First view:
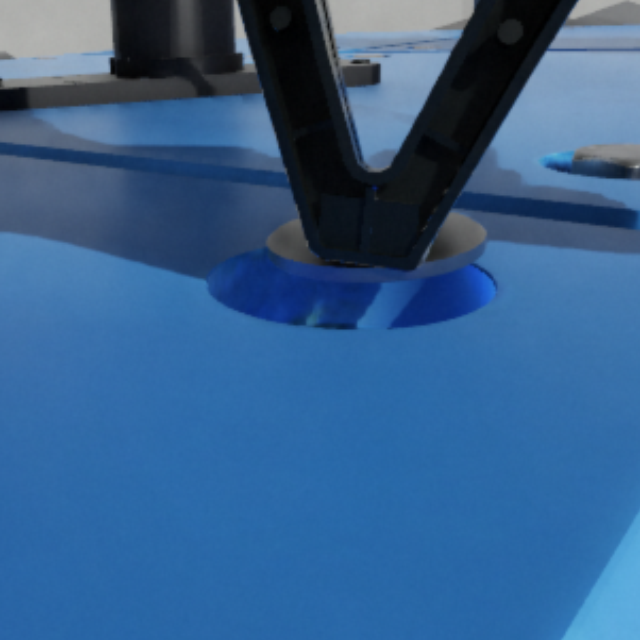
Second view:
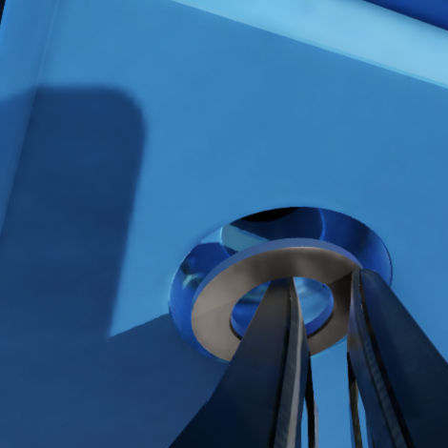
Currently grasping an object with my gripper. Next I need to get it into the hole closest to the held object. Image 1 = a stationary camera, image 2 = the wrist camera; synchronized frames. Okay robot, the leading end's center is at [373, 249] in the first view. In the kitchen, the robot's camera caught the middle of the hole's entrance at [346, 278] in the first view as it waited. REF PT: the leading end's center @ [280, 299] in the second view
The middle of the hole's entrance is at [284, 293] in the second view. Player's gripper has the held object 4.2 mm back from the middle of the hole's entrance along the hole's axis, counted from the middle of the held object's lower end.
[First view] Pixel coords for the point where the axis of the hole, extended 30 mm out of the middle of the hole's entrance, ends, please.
[348, 65]
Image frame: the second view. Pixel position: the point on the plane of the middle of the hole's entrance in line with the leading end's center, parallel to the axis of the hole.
[277, 280]
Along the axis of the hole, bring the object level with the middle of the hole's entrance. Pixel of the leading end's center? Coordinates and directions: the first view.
[373, 277]
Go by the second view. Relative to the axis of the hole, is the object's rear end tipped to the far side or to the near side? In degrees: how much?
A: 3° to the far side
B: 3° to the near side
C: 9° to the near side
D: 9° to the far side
A
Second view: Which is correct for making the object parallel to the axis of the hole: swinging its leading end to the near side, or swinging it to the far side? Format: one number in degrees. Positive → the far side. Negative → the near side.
3
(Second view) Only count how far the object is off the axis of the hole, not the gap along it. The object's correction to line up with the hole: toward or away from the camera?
Away
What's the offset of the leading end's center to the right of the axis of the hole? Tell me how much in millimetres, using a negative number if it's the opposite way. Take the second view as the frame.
-0.8
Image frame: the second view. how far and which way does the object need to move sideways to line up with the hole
0.8 mm right
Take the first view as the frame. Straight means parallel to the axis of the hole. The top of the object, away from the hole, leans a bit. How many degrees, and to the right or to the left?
3° to the left
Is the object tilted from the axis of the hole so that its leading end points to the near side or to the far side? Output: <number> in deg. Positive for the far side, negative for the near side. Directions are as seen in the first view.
1
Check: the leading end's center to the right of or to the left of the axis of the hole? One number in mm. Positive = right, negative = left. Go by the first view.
3.7
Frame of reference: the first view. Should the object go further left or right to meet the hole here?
left
